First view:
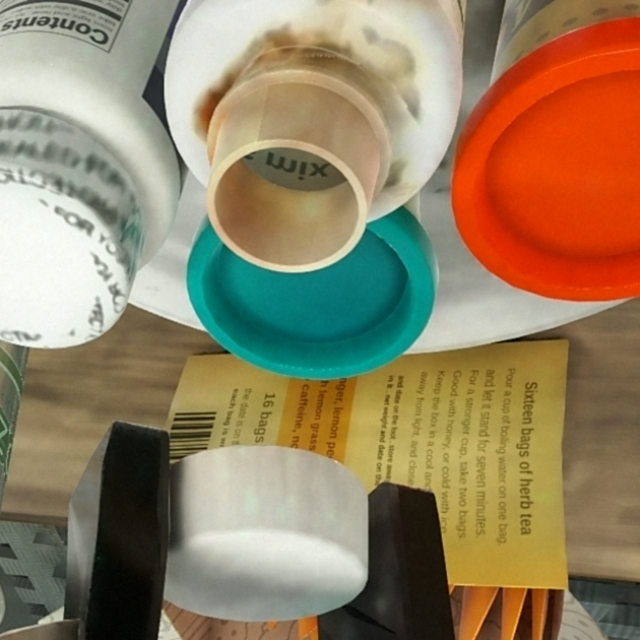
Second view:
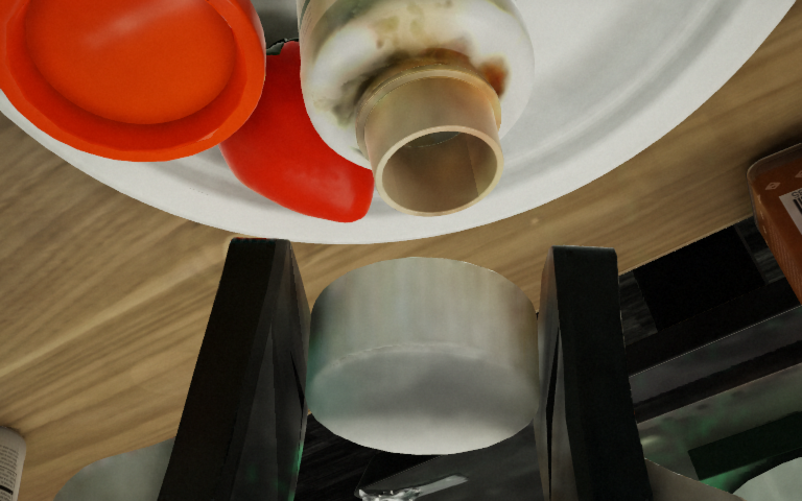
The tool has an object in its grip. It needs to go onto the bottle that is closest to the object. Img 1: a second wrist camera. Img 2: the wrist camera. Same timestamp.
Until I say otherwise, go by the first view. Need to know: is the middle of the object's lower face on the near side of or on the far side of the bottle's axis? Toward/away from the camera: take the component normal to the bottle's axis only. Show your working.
The first view: leading end at x=256, y=500, bottle at x=285, y=211
The second view: leading end at x=423, y=323, bottle at x=440, y=175
Let g be the gap along the axis, d the offset away from the first view's camera, and s the offset to the right in the first view
s ≈ 4.4 mm
In the first view it looks 33.9 mm out along the axis: 0.64 g + 0.77 d - 0.02 s = 33.9
In the second view it looks 16.9 mm out along the axis: 0.74 g - 0.67 d + 0.09 s = 16.9
Solving: g = 35.5 mm, d = 14.6 mm
Final answer: far side
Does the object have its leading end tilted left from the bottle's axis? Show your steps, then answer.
Leading end at x=256, y=500
10 mm back along its center line: x=255, y=573
If it were straight, that would be at x=242, y=568
The difference has a component of 14.0 px right
At about 8.37 px/mm, that's 14.0 / 8.37 = 1.7 mm
Its rear end leans asin(1.7 / 10) = 10° that way, so its leading end points left
Final answer: yes
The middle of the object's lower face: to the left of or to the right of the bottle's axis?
right
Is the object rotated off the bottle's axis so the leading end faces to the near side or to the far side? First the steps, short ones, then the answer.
Leading end at x=256, y=500
10 mm back along its center line: x=255, y=573
If it were straight, that would be at x=242, y=568
The difference has a component of 2.5 px to the far side
At about 3.99 px/mm, that's 2.5 / 3.99 = 0.6 mm
Its rear end leans asin(0.6 / 10) = 3° that way, so its leading end points to the near side
Final answer: near side
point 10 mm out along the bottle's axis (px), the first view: x=273, y=264
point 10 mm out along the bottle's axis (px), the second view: x=451, y=221
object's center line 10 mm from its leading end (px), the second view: x=421, y=397
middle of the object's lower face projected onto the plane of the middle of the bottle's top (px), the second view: x=385, y=124
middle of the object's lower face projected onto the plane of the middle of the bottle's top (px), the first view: x=298, y=297
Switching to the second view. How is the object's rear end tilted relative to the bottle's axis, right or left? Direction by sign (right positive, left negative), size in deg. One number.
-10
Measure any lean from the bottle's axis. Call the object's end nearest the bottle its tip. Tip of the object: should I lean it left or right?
Left.
